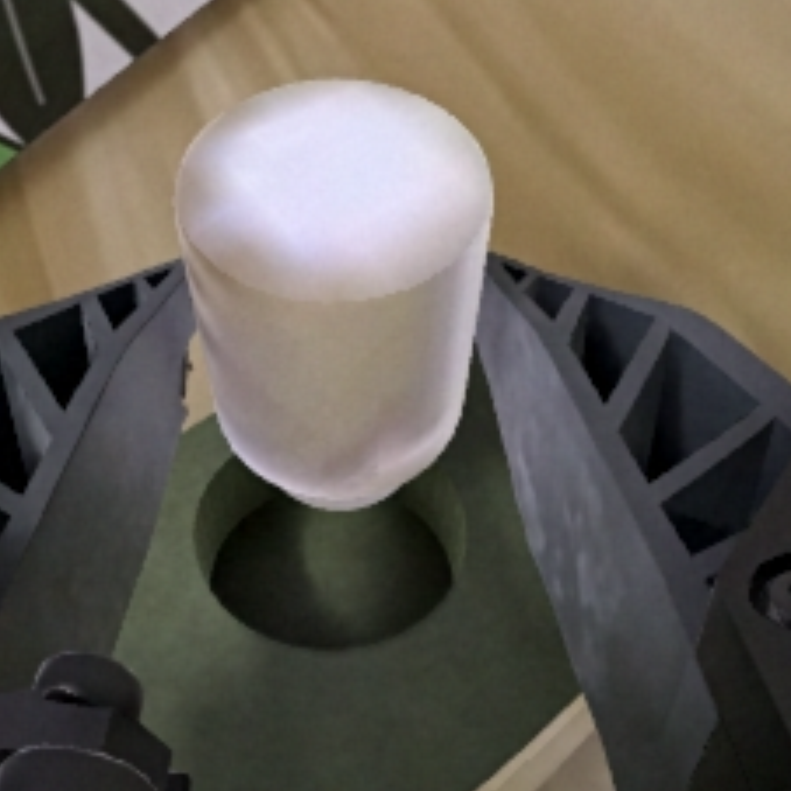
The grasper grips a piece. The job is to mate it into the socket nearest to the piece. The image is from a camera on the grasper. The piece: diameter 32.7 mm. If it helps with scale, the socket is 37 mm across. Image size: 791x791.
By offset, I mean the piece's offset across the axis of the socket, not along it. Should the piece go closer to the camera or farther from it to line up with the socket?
Closer
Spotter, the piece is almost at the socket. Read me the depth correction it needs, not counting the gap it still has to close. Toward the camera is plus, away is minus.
+14 mm
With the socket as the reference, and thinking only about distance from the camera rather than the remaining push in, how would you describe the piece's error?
Further from the camera than the target
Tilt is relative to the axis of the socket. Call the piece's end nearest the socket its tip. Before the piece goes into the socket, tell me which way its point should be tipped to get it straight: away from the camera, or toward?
Toward
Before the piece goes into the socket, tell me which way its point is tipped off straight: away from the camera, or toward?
Away
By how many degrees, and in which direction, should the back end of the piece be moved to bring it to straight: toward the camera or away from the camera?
3°, away from the camera
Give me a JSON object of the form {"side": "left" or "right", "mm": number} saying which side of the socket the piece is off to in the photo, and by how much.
{"side": "right", "mm": 2}
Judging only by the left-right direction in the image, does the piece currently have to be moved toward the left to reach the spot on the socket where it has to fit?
Yes
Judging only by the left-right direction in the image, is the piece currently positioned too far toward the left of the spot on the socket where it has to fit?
No
